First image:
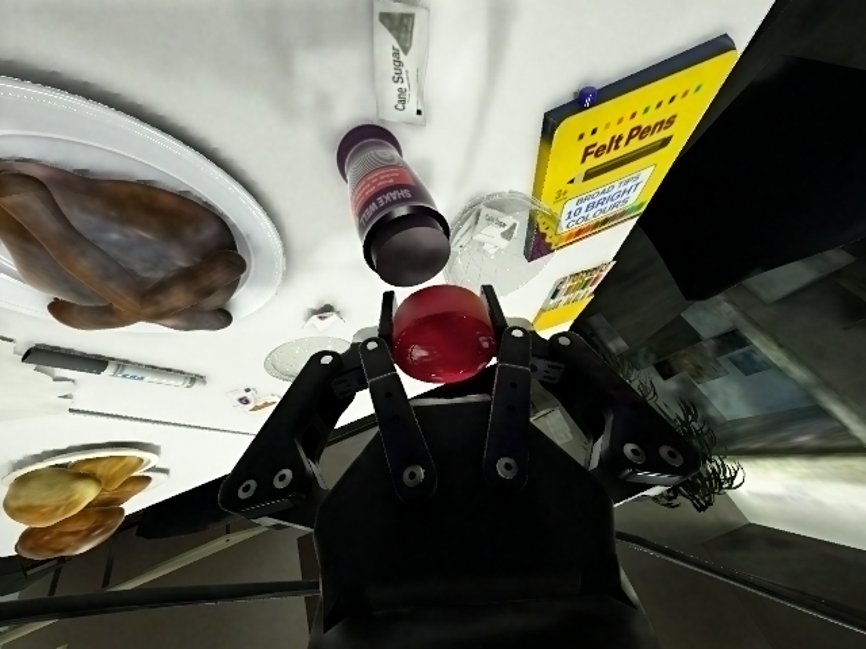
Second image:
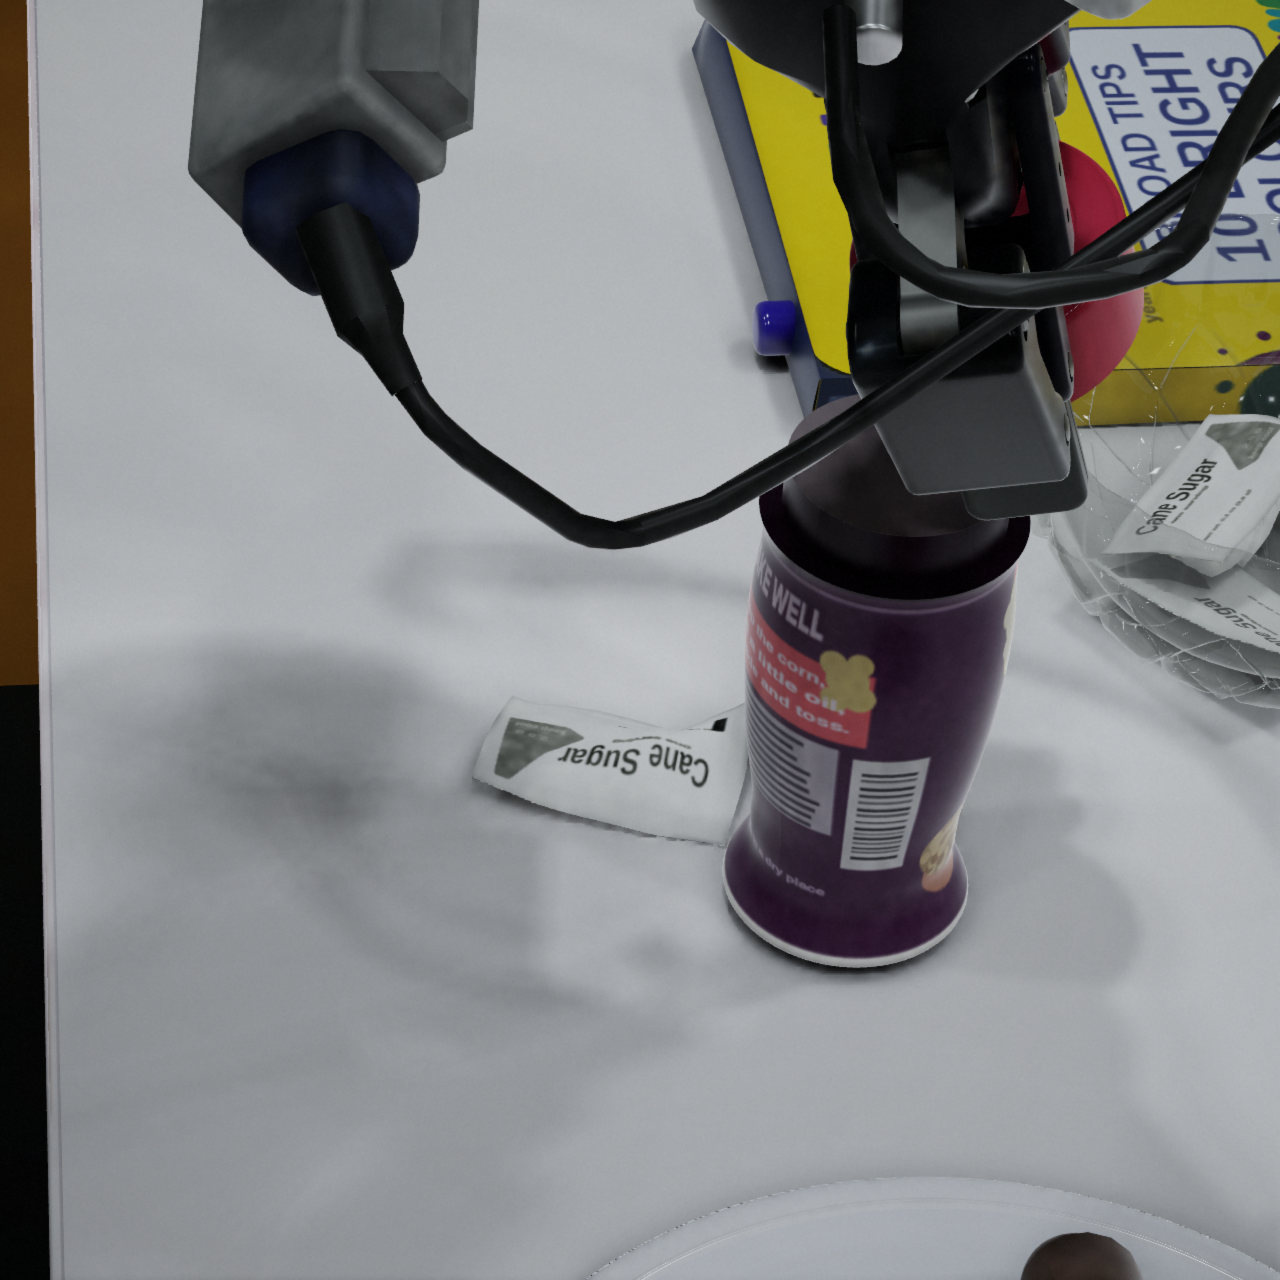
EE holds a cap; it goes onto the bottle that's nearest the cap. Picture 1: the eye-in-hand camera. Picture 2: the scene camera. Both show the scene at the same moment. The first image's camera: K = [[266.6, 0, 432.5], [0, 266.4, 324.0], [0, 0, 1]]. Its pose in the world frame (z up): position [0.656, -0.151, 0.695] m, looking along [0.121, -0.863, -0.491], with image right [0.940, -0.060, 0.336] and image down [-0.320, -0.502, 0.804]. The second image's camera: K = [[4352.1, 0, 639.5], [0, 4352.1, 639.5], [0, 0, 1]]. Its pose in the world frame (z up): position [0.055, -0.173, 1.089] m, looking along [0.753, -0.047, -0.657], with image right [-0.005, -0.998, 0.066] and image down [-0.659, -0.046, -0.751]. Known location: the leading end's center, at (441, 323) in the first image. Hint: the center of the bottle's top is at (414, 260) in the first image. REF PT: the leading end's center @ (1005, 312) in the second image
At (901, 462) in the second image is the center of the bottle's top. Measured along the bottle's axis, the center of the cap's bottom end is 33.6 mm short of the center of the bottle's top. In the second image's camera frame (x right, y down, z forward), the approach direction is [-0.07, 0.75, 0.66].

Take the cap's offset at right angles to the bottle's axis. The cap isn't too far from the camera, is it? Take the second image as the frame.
Yes, it is.

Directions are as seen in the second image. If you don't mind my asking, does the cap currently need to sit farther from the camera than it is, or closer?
closer

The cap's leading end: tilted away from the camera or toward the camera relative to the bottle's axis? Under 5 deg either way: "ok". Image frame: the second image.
Away

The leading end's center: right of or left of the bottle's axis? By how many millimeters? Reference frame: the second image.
Right, 14.8 mm

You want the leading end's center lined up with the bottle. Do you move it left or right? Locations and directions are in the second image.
Left

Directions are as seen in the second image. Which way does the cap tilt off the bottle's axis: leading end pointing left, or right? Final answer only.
Right
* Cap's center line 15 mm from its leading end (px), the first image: (443, 343)
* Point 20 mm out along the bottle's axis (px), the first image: (426, 287)
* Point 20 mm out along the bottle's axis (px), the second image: (913, 376)
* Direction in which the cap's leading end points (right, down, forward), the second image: [0.23, 0.55, 0.80]
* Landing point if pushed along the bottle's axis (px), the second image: (983, 459)
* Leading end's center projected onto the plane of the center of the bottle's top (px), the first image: (421, 277)
